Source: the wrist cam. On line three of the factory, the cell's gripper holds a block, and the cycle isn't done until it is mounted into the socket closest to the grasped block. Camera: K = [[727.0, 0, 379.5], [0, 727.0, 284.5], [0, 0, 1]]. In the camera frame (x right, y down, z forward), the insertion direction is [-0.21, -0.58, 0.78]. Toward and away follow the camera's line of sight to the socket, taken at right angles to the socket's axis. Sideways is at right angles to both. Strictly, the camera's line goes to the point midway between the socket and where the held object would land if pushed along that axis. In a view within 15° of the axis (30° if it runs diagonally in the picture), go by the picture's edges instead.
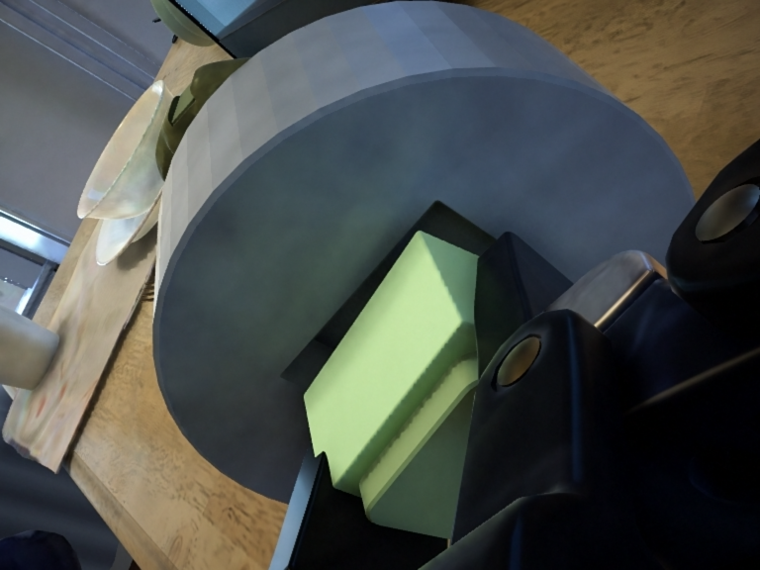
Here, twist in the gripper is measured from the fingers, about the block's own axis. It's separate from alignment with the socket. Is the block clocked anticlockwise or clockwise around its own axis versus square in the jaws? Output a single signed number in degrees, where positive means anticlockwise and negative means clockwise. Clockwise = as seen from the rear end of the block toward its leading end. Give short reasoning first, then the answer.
Across its leading end, its midline runs from [389, 420] to [508, 268]
Square in the fingers, that would run from [378, 416] to [519, 274]
So it's rolled about 8° anticlockwise
Answer: +8

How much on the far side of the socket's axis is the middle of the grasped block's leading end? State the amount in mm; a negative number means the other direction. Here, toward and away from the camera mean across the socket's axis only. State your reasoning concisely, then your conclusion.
Leading end at [445, 349], socket at [442, 341]
Gap along the axis ≈ 5.0 mm
Pushed straight in, it lands at [436, 327]
Its miss has a component of 15.0 px nearer to the camera
Scale that way ≈ 4.66 px/mm
Offset = 15.0 / 4.66 = 3.2 mm
Answer: -3.2

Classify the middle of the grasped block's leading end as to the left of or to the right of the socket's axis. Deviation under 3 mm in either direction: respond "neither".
neither

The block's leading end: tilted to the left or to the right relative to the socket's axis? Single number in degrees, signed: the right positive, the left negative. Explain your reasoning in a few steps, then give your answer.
Leading end at [445, 349]
10 mm back along its center line: [466, 396]
If it were straight, that would be at [466, 396]
The difference has a component of 0.0 px to the right
At about 7.24 px/mm, that's 0.0 / 7.24 = 0.0 mm
Its rear end leans asin(0.0 / 10) = 0° that way
Answer: 0

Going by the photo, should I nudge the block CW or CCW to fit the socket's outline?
Nudge it 8° CW.

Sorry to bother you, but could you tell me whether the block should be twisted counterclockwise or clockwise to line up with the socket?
Clockwise

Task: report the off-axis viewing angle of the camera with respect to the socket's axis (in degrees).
44°

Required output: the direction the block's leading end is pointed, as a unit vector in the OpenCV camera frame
[-0.21, -0.58, 0.79]

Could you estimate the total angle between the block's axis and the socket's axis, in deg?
0°
